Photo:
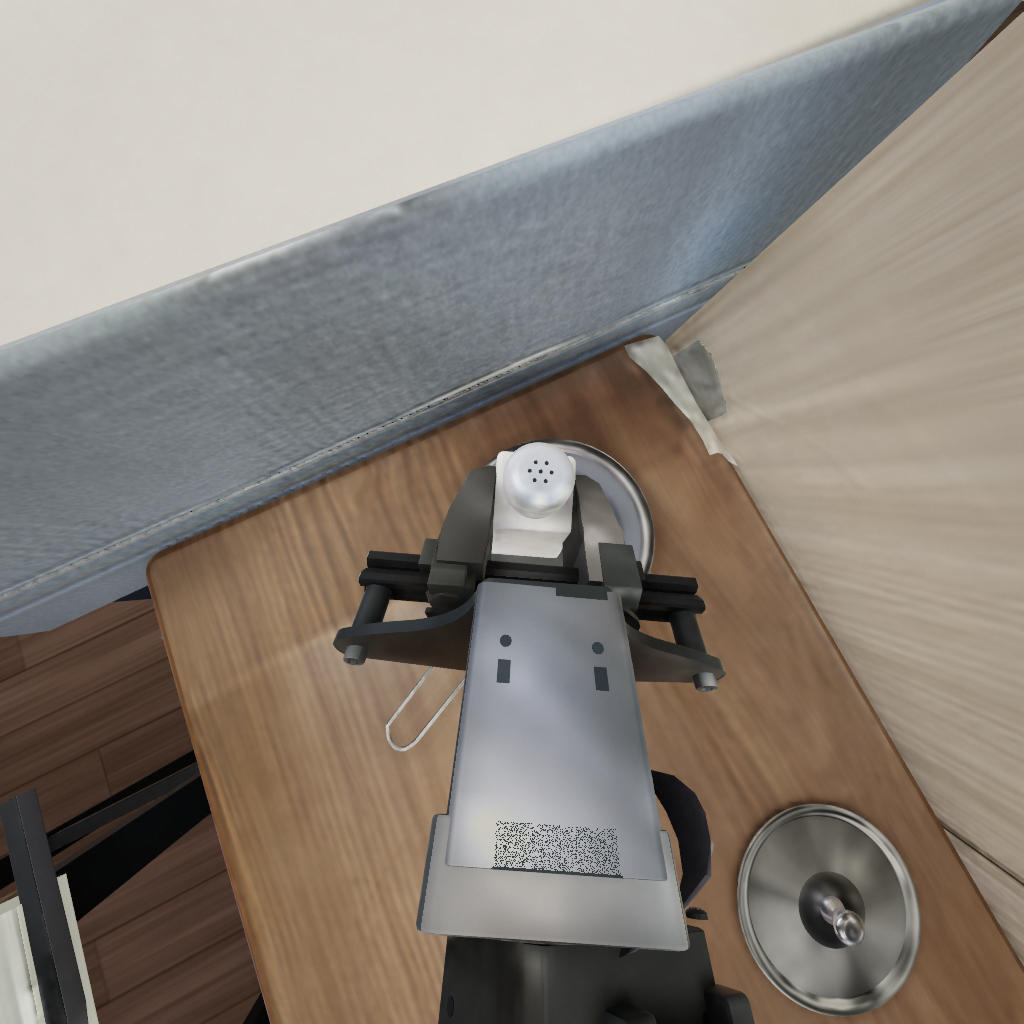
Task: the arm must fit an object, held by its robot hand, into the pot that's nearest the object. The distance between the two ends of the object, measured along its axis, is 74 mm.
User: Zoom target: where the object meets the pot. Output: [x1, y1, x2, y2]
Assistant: [340, 330, 730, 720]
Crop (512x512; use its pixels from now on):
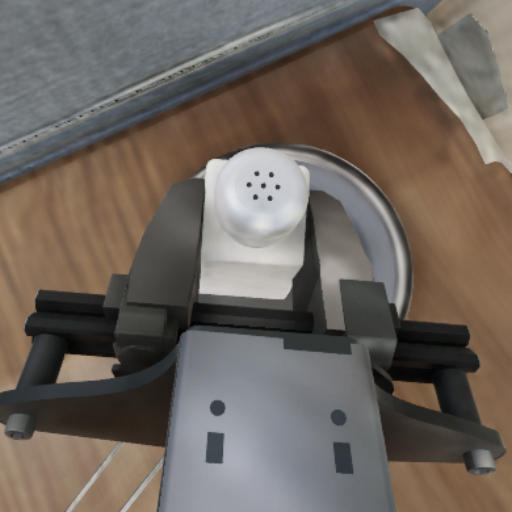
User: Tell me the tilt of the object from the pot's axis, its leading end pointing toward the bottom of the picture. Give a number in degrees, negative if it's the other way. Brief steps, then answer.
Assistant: Leading end at (243,251)
50 mm back along its center line: (254,215)
If it were straight, that would be at (250,227)
The difference has a component of 12.3 px toward the top of the picture
At about 3.61 px/mm, that's 12.3 / 3.61 = 3.4 mm
Its back end leans asin(3.4 / 50) = 4° that way, so its leading end points toward the bottom of the picture
=> 4
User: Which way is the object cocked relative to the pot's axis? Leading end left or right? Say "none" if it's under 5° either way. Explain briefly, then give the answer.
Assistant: Leading end at (243,251)
50 mm back along its center line: (254,215)
If it were straight, that would be at (250,227)
The difference has a component of 4.0 px right
At about 3.68 px/mm, that's 4.0 / 3.68 = 1.1 mm
Its back end leans asin(1.1 / 50) = 1° that way, so its leading end points left
=> none
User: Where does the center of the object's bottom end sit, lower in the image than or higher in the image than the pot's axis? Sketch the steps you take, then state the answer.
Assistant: Leading end at (243,251), pot at (281,268)
Gap along the axis ≈ 3.7 mm
Pushed straight in, it lands at (242,253)
Its miss has a component of 15.1 px toward the top of the picture
Scale that way ≈ 2.59 px/mm
Offset = 15.1 / 2.59 = 5.8 mm
=> Higher
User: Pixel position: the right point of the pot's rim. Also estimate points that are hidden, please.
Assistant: (403,268)
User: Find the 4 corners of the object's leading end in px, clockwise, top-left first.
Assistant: (202,205), (289,212), (286,300), (194,293)
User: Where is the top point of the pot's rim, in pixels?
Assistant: (279,150)
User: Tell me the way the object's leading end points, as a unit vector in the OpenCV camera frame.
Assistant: [-0.02, 0.23, 0.97]
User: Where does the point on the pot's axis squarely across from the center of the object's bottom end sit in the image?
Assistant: (282,267)
